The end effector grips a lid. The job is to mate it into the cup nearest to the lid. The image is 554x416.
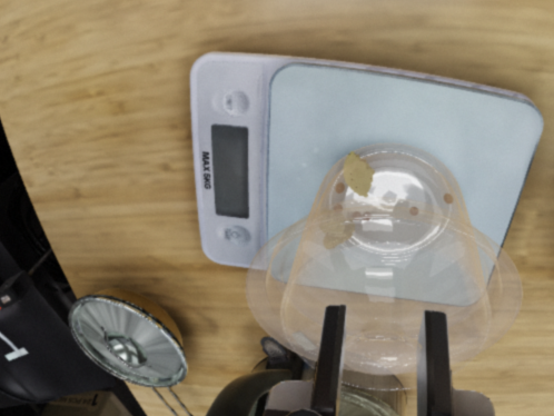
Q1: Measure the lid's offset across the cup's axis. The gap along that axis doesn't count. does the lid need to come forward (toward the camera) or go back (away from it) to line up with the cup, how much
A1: back, 33.9 mm
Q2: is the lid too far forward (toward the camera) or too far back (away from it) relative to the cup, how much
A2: too far forward, 33.9 mm
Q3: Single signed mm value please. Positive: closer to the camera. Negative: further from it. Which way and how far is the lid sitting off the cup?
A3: 33.9
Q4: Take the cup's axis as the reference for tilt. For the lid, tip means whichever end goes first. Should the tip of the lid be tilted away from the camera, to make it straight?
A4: Yes
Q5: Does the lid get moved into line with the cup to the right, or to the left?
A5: right
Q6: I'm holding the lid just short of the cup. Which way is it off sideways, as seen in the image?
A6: Left.
